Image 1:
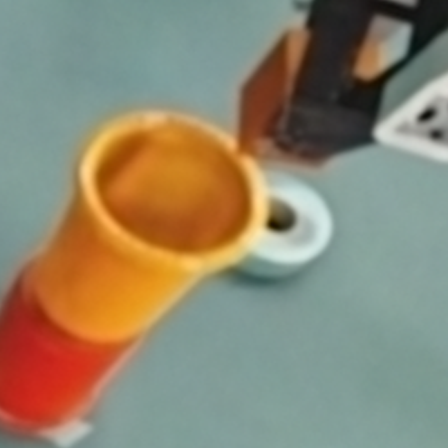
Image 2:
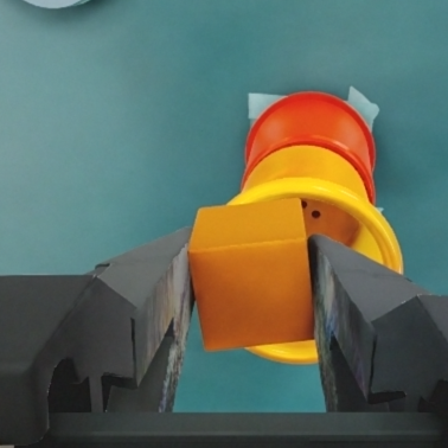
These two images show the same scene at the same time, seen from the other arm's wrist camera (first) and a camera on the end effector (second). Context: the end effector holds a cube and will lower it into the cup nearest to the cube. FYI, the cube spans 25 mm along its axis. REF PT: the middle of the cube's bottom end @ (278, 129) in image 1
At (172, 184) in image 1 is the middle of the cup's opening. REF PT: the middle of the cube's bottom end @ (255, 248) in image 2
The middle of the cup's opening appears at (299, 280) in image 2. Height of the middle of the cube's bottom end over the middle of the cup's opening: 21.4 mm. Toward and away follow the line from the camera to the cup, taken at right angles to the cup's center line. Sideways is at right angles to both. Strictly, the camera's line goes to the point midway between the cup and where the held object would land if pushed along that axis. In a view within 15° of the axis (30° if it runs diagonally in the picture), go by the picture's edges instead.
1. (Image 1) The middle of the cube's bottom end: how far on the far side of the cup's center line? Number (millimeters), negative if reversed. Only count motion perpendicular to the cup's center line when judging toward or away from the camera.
+17
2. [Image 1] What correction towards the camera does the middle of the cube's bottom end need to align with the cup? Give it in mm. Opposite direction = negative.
+17
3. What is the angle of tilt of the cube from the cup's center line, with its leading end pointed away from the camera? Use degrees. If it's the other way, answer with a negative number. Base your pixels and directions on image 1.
+4
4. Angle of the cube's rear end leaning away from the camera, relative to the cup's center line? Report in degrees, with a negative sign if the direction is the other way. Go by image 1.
-4
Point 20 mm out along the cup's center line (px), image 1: (205, 141)
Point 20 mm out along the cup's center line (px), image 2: (296, 315)
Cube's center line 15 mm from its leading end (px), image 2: (254, 276)
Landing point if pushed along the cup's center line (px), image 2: (262, 216)
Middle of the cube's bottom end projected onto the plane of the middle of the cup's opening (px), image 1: (237, 176)
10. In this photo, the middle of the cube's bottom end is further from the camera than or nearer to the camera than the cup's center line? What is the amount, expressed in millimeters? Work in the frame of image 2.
Nearer, 18 mm
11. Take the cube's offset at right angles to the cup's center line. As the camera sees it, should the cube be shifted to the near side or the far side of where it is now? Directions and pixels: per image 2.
the far side
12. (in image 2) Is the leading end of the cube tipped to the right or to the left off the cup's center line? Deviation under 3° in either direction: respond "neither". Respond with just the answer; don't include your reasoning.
Left
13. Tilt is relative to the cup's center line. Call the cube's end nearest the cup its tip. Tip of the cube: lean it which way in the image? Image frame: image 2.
Right
